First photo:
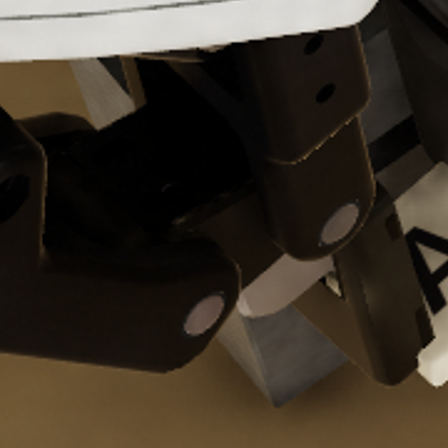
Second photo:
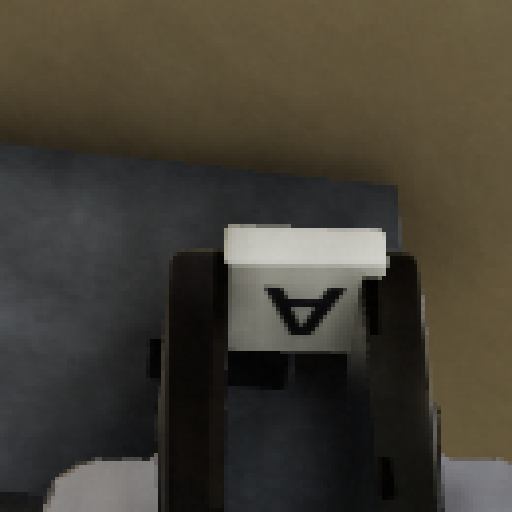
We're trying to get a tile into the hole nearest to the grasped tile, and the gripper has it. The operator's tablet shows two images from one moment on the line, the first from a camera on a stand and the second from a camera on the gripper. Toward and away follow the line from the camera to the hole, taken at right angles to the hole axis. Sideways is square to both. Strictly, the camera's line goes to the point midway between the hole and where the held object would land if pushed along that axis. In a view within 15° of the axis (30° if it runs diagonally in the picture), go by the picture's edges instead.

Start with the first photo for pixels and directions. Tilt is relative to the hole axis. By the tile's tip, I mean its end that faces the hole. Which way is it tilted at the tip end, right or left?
left
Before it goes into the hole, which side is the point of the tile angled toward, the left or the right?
It's angled toward the left.
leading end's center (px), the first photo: (384, 222)
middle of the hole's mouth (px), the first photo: (413, 130)
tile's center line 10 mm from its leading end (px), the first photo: (444, 276)
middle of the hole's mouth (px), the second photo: (220, 364)
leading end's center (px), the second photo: (298, 335)
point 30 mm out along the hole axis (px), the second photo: (250, 221)
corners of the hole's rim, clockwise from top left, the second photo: (148, 337), (293, 350), (294, 391), (145, 378)
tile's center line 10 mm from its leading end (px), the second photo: (302, 289)
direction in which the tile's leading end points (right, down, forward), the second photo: [-0.11, 0.70, 0.71]
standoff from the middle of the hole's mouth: 7.1 mm
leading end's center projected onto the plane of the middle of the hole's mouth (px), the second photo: (289, 364)
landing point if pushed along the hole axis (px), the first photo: (348, 180)
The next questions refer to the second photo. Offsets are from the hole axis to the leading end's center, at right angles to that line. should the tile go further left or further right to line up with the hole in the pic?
further left
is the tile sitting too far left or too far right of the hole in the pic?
too far right
